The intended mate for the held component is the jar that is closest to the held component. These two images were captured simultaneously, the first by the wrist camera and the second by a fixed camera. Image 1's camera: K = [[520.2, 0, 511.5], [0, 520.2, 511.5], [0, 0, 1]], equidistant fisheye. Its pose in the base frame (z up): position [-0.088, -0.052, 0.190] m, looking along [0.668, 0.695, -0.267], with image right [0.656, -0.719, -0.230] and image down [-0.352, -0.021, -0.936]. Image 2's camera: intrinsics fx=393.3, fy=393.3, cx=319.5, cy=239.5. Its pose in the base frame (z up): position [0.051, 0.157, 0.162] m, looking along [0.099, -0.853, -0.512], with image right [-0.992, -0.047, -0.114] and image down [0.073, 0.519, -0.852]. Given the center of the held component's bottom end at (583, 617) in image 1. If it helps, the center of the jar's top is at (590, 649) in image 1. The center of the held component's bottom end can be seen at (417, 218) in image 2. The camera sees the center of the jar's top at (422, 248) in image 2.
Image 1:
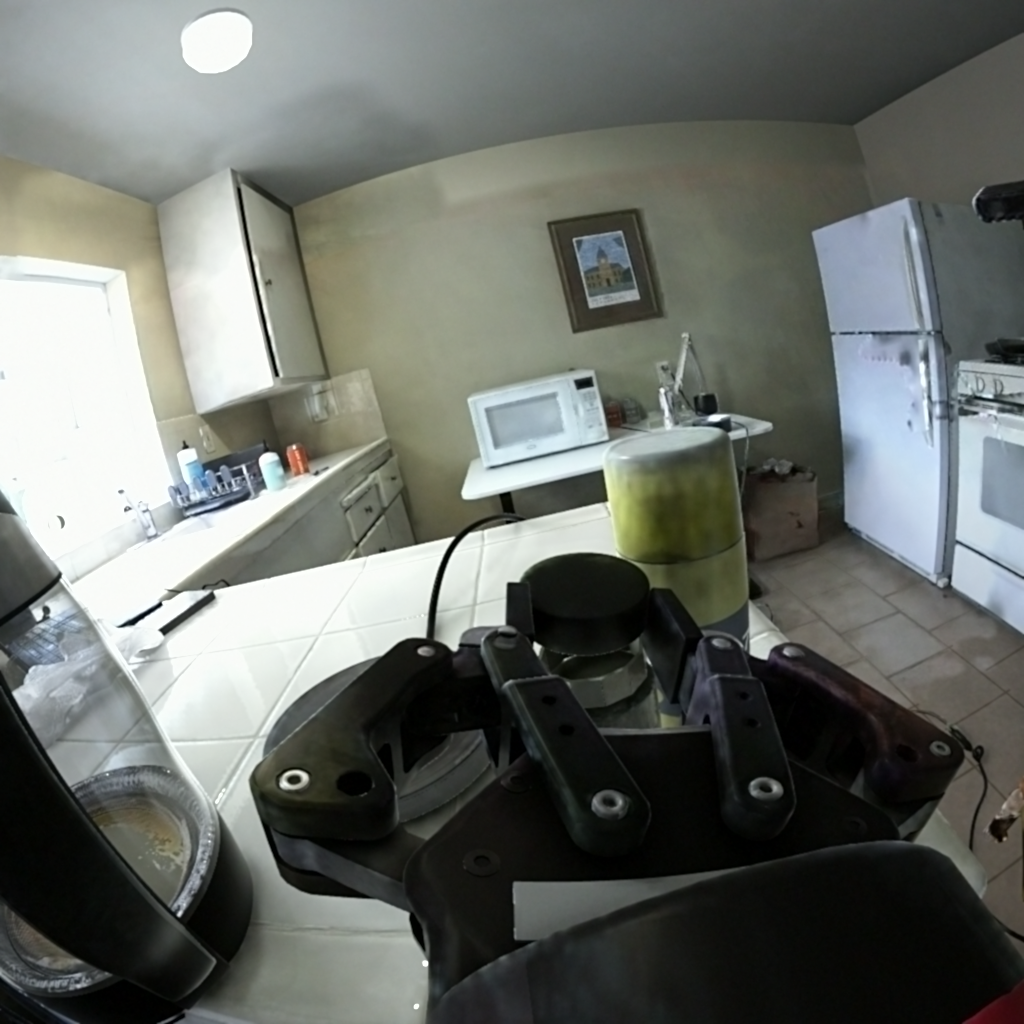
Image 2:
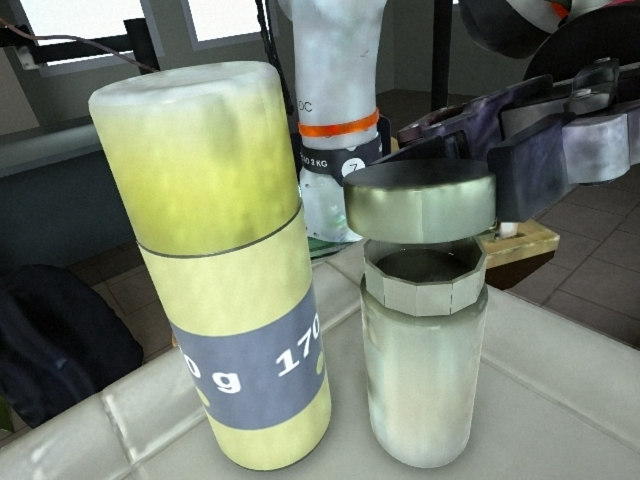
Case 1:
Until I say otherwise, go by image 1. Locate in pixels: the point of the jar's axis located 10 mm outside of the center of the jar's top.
(585, 625)
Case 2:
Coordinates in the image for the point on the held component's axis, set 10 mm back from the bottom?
(583, 592)
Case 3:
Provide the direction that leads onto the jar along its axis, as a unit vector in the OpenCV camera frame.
[0.23, 0.94, 0.27]
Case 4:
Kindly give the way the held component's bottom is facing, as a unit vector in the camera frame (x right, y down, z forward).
[0.08, 0.92, 0.39]
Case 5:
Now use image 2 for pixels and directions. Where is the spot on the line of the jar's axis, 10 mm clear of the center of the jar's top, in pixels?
(422, 221)
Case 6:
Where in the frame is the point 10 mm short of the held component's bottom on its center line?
(416, 186)
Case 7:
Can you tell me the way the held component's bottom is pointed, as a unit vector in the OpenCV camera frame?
[0.11, 0.94, 0.34]
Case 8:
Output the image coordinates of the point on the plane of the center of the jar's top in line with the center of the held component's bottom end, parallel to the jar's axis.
(417, 251)
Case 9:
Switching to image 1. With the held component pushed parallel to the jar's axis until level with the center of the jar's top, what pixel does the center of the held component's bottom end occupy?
(589, 646)
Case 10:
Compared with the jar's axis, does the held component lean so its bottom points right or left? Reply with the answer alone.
left
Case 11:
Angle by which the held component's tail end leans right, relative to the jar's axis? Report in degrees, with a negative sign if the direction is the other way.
9
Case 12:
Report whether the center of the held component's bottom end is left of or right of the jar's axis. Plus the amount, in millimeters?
0.0 mm
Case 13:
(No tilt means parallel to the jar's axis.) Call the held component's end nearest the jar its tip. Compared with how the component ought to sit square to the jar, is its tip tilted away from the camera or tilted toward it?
Away from the camera
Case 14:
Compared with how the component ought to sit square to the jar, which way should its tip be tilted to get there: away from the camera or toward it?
Toward it
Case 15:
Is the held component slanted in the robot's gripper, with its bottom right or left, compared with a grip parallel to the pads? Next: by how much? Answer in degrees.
8° right
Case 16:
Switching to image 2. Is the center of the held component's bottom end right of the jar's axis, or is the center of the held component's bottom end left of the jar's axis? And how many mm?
1.5 mm left
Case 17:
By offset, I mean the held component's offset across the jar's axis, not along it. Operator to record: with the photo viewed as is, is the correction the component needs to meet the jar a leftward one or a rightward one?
Rightward
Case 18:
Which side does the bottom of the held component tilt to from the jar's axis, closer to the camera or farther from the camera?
closer
